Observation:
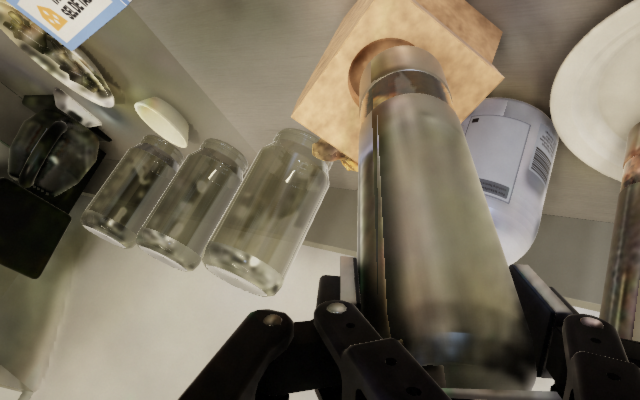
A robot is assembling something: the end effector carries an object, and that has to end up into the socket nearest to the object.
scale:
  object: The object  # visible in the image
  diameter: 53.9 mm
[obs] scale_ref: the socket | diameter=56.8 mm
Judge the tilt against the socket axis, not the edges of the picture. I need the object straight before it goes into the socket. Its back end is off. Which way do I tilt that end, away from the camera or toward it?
Toward the camera.
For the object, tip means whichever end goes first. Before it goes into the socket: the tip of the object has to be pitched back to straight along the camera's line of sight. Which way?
Away from the lens
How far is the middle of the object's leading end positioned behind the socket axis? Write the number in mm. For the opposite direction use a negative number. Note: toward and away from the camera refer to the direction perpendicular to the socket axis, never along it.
-2
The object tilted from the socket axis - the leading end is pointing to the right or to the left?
Right
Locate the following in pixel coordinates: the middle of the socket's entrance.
[388, 80]
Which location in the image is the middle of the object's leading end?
[401, 85]
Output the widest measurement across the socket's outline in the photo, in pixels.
83
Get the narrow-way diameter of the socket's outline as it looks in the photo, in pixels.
78
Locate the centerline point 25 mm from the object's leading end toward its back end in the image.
[404, 104]
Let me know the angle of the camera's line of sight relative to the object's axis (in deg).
26
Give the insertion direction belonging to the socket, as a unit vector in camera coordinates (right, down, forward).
[0.09, -0.52, 0.85]
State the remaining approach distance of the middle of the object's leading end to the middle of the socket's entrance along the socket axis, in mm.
27 mm
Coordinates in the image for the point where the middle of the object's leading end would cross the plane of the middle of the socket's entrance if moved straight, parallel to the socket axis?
[398, 74]
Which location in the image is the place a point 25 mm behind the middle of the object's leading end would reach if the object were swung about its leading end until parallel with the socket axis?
[404, 98]
